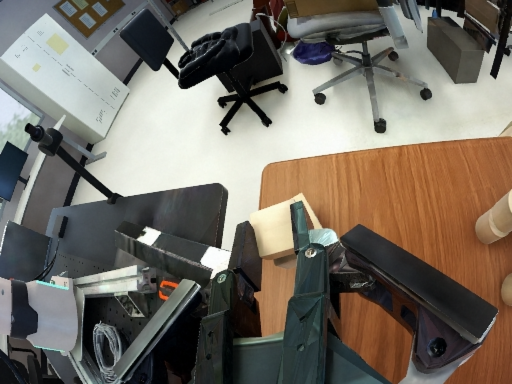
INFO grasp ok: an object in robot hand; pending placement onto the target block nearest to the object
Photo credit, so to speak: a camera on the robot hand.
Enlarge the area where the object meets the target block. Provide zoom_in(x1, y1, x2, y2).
zoom_in(250, 180, 350, 280)
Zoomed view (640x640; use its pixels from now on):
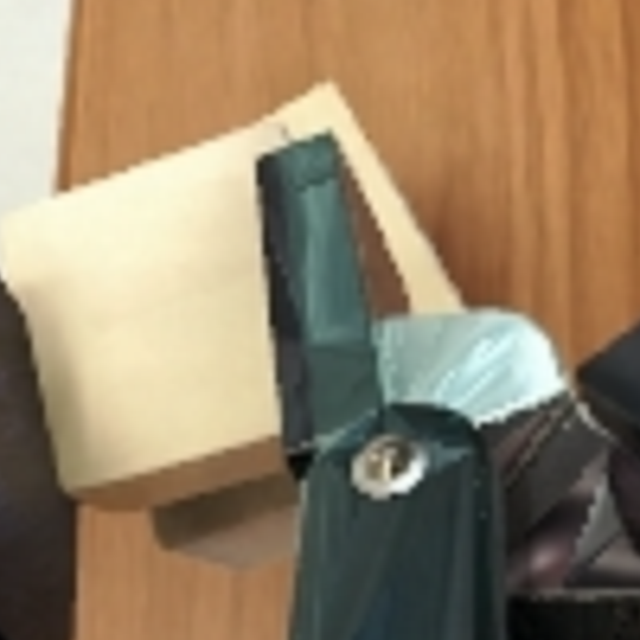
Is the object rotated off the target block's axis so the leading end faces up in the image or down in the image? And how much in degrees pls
0.0 degrees
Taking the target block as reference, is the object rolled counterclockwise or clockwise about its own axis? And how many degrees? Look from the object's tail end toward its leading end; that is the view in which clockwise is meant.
Clockwise, 4.3 degrees
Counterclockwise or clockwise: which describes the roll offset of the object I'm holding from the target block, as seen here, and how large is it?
Clockwise, 4.3°.
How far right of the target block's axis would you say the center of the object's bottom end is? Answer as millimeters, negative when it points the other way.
0
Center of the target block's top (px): (242, 371)
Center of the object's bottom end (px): (213, 343)
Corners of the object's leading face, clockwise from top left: (52, 258), (317, 164), (393, 437), (104, 523)
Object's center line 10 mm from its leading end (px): (180, 318)
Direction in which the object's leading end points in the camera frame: [0.41, 0.40, 0.82]
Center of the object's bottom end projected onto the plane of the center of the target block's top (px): (246, 368)
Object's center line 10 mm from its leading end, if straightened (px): (179, 318)
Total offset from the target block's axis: 1 mm
